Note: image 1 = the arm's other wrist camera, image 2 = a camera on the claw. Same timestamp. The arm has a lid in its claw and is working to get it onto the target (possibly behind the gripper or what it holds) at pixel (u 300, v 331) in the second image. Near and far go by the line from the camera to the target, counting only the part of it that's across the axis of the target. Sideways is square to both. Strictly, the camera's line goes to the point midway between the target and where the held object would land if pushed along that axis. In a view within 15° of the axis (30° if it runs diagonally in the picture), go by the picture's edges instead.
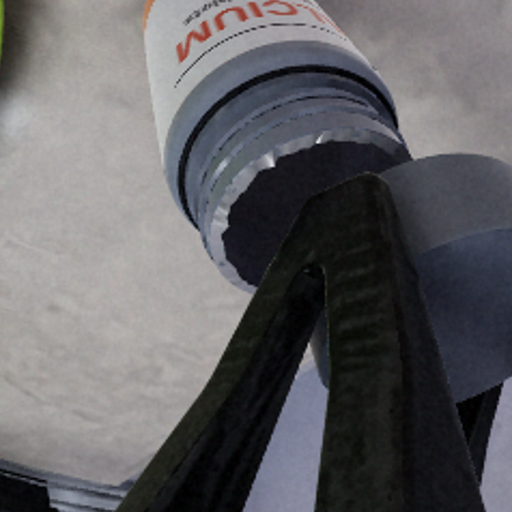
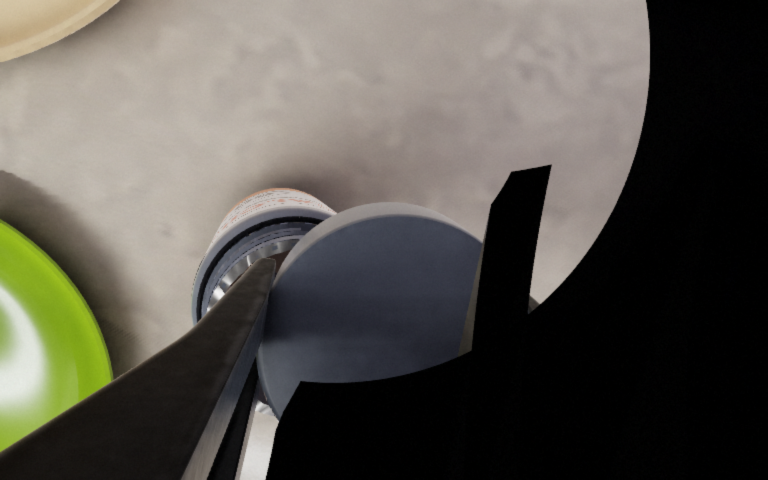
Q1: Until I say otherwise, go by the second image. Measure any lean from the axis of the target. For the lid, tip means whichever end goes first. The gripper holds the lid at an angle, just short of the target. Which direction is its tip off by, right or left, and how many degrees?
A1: Right, 8 degrees
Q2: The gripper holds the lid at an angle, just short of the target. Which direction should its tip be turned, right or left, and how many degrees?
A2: Left, 8 degrees
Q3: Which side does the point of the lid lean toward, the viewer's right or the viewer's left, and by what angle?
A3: The viewer's right, 8°
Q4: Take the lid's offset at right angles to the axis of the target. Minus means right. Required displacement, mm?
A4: 17 mm
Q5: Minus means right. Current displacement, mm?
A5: -17 mm
